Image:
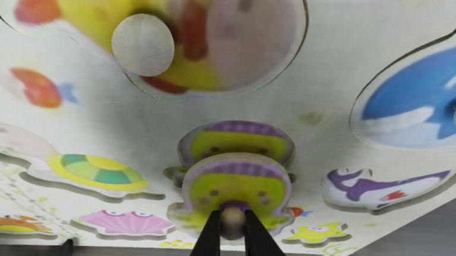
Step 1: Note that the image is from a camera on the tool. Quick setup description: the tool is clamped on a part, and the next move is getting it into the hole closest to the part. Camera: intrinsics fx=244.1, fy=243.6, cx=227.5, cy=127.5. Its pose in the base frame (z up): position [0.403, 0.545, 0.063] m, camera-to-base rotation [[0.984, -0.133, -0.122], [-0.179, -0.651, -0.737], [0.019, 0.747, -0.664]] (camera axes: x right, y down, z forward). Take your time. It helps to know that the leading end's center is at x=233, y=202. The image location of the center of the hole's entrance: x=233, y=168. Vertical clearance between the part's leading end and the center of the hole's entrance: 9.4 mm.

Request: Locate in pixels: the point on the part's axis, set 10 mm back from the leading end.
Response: x=234, y=222
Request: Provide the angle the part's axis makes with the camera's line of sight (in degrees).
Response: 52.0
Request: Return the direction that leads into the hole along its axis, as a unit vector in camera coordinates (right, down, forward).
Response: [-0.02, -0.75, 0.66]
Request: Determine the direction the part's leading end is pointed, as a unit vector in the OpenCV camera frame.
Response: [-0.03, -0.57, 0.82]
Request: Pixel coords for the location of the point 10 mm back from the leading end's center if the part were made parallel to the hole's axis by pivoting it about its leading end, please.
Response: x=234, y=225
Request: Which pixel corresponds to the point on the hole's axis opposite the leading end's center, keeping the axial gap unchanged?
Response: x=234, y=188
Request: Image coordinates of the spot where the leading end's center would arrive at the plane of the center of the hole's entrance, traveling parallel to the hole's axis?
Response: x=232, y=184
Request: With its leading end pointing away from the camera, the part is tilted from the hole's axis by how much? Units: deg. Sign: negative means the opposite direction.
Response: 13.5
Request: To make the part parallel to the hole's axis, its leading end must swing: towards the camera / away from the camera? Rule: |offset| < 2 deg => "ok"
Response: towards
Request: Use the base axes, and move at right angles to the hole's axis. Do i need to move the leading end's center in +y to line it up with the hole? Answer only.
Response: yes
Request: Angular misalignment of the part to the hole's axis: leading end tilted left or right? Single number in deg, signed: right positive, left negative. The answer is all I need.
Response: -1.1
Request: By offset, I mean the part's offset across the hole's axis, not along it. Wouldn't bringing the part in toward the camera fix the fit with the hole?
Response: Yes
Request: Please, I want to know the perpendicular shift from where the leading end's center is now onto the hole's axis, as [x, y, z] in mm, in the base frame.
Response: [2.6, 13.7, 0.0]
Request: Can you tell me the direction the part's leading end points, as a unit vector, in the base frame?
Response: [-0.05, -0.23, -0.97]
